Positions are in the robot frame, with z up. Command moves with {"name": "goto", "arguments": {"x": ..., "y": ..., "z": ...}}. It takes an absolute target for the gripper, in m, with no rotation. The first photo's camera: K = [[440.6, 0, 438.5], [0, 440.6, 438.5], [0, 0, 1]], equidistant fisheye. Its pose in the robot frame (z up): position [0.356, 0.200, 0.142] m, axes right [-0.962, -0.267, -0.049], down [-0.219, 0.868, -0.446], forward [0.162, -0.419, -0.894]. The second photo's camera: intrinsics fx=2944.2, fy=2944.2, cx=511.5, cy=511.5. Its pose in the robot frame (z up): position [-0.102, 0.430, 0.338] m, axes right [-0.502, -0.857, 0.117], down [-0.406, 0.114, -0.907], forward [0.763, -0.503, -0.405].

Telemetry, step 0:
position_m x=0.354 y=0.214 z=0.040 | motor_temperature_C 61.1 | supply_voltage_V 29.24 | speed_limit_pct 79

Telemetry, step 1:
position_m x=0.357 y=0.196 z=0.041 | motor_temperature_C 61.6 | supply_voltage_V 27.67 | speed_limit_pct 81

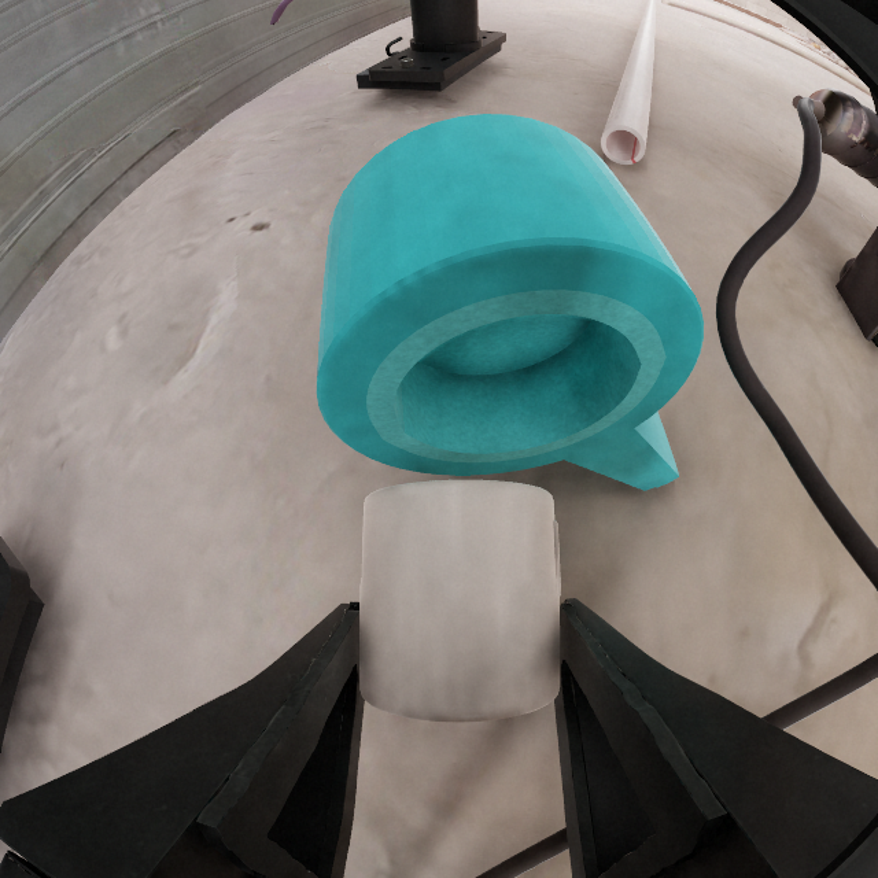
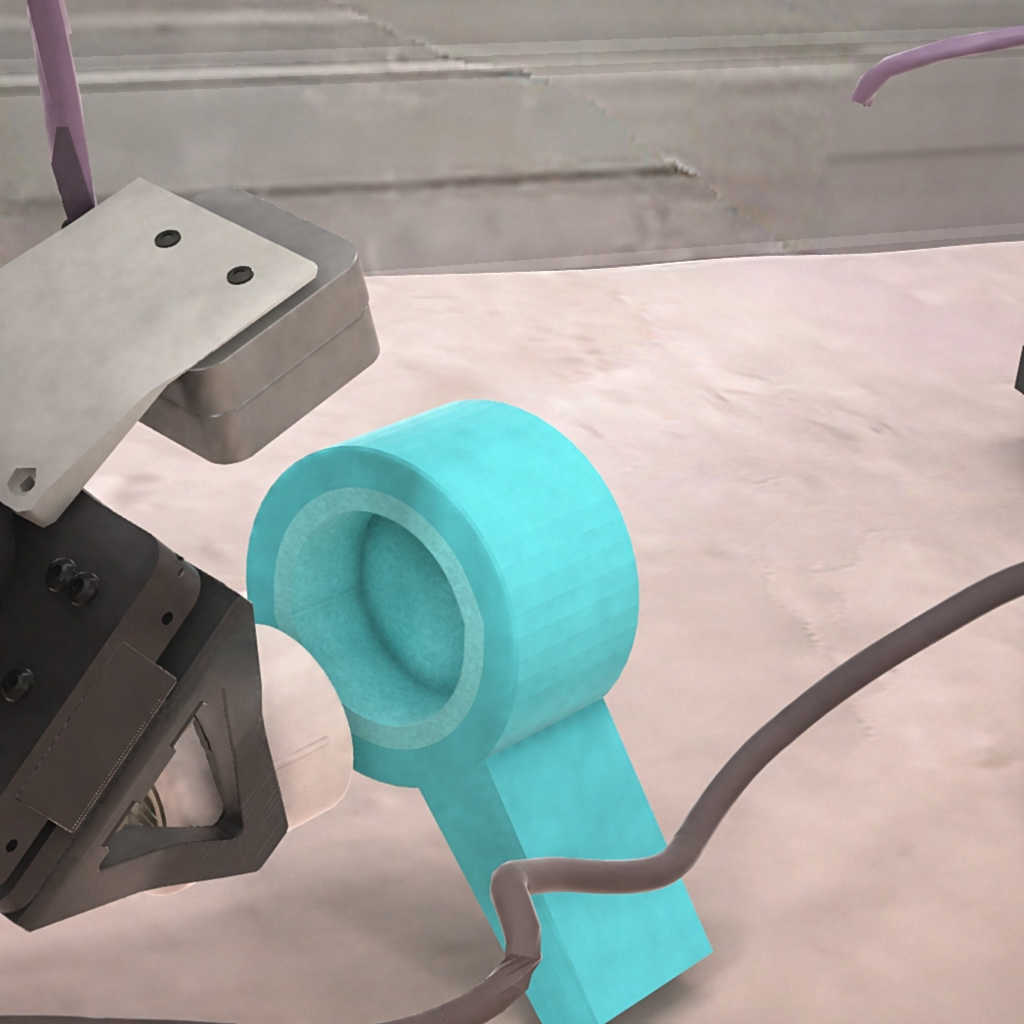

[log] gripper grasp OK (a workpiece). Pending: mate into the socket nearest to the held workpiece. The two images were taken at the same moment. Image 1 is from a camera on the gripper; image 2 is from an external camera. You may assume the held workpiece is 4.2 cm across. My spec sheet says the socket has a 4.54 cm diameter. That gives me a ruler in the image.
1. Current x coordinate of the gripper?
0.357 m

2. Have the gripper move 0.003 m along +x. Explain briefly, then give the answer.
Now at x=0.357 y=0.196 z=0.041
Move by x=0.003 y=0.000 z=0.000
x: 0.357 + 0.003 = 0.360
y: 0.196 + 0.000 = 0.196
z: 0.041 + 0.000 = 0.041
=> {"name": "goto", "arguments": {"x": 0.360, "y": 0.196, "z": 0.041}}

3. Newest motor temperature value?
61.6 C
